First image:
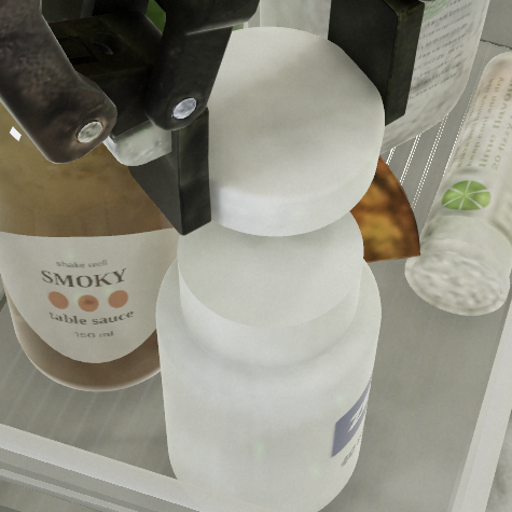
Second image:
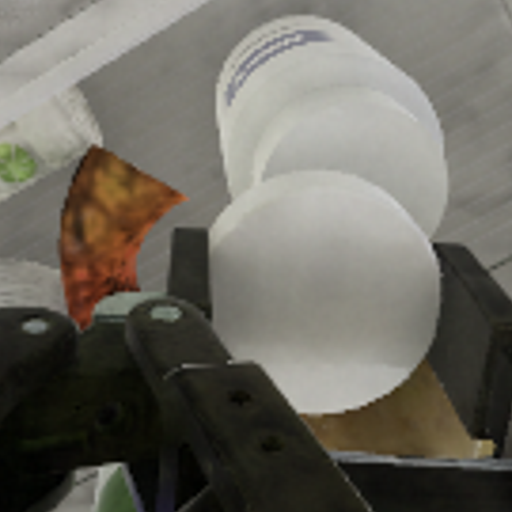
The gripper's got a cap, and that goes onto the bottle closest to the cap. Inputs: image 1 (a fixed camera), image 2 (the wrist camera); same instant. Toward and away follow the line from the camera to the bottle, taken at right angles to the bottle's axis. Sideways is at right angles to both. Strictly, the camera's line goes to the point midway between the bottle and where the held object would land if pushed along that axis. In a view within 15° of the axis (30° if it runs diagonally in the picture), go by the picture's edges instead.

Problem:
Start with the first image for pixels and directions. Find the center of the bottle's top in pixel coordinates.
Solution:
[271, 247]
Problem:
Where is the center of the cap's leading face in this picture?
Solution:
[271, 146]
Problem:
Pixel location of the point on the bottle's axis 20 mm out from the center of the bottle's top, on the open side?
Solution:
[272, 192]
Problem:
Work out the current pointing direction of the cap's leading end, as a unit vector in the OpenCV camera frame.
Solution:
[-0.15, 0.56, 0.82]
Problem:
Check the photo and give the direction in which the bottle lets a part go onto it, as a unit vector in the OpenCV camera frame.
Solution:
[-0.10, 0.61, 0.79]
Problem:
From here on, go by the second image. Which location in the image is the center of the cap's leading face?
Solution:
[310, 281]
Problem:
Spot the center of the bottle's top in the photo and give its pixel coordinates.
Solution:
[353, 195]
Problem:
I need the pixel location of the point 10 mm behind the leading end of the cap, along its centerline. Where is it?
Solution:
[318, 299]
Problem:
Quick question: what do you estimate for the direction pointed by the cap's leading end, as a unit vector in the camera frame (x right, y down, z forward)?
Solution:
[-0.01, -0.28, 0.96]
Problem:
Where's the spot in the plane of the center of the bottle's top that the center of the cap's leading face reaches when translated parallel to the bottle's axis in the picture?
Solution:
[301, 253]
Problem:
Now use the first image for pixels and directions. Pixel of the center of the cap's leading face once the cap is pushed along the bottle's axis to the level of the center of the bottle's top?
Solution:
[270, 185]
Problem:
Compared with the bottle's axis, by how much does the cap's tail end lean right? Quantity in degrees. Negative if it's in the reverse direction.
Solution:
+3
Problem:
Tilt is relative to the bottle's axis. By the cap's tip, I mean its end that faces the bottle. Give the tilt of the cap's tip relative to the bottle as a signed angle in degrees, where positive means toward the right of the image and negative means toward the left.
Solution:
-3°
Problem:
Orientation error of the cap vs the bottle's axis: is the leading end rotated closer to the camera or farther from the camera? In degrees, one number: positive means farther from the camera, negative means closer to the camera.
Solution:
+3
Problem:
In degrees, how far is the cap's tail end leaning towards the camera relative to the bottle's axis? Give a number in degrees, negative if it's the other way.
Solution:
+3
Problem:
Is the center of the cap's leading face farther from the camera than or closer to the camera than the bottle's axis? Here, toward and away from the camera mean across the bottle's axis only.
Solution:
farther
